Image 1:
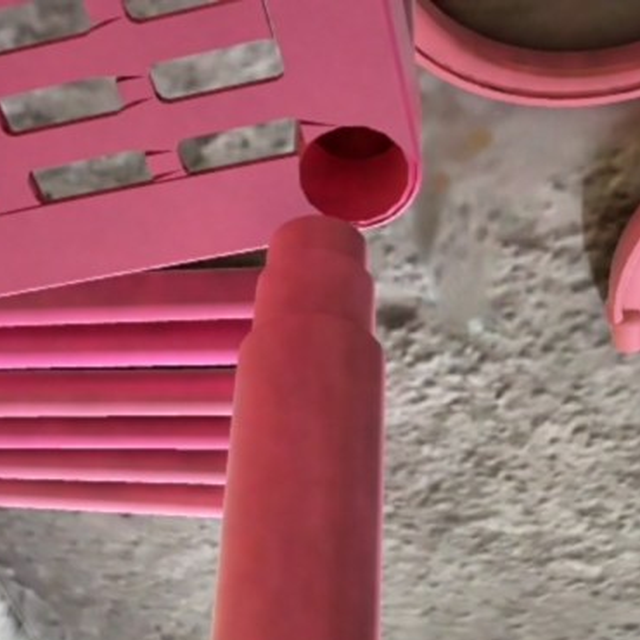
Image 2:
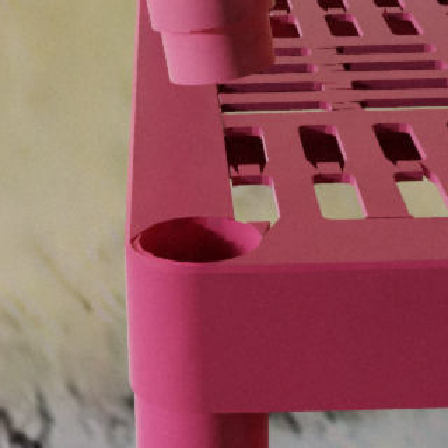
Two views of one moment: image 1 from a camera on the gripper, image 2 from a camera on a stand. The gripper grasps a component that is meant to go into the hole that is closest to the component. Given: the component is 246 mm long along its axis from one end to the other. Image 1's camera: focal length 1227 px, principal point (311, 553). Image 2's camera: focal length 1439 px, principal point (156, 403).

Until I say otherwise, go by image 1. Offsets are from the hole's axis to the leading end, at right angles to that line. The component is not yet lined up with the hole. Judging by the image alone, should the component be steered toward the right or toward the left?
Toward the right
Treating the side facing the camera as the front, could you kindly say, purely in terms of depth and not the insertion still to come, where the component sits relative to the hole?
In front of it
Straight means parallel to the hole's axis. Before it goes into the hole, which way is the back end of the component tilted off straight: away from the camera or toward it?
The back end is tilted 10° away from the camera.
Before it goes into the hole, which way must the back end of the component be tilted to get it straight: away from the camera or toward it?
The back end must be tilted 10° toward the camera.
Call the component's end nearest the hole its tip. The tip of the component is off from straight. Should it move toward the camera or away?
away
